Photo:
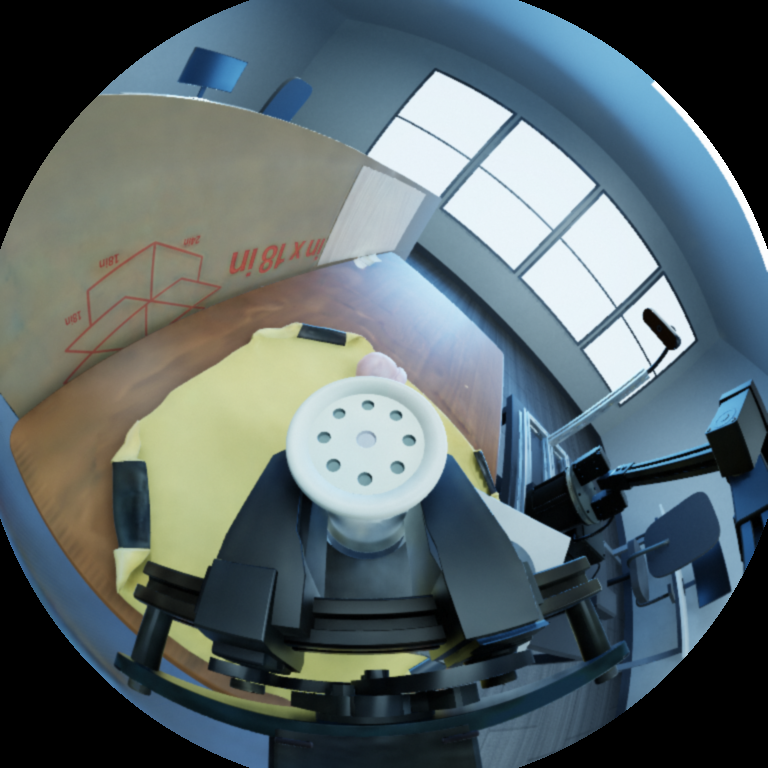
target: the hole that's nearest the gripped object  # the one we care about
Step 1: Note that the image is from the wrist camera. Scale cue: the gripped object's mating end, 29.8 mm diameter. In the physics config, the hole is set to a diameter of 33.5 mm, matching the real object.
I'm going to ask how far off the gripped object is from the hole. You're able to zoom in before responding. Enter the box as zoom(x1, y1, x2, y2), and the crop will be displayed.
zoom(270, 410, 470, 610)
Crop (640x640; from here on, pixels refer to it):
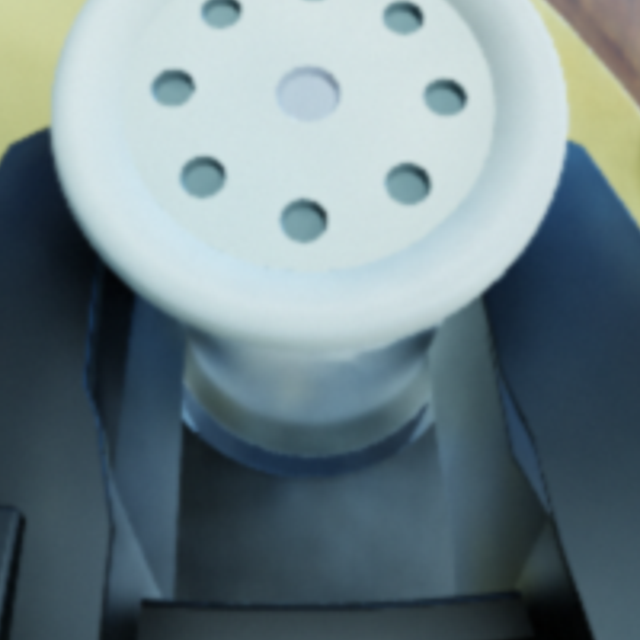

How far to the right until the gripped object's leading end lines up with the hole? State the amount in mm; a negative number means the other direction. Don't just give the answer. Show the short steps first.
Leading end at [311, 318], hole at [308, 323]
Gap along the axis ≈ 1.1 mm
Pushed straight in, it lands at [311, 321]
Its miss has a component of 2.5 px to the right
Scale that way ≈ 9.49 px/mm
Offset = 2.5 / 9.49 = 0.3 mm
Answer: -0.3

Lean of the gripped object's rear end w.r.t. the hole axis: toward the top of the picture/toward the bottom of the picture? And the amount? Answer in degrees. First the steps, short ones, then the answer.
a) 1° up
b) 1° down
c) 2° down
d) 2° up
Leading end at [311, 318]
30 mm back along its center line: [309, 213]
If it were straight, that would be at [318, 226]
The difference has a component of 13.5 px toward the top of the picture
At about 12.38 px/mm, that's 13.5 / 12.38 = 1.1 mm
Its rear end leans asin(1.1 / 30) = 2° that way, so its leading end points toward the bottom of the picture
Answer: d
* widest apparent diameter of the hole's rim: 315 px
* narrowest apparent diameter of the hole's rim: 295 px
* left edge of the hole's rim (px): [150, 314]
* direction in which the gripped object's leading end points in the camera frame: [-0.05, 0.66, 0.75]
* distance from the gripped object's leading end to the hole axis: 0.4 mm
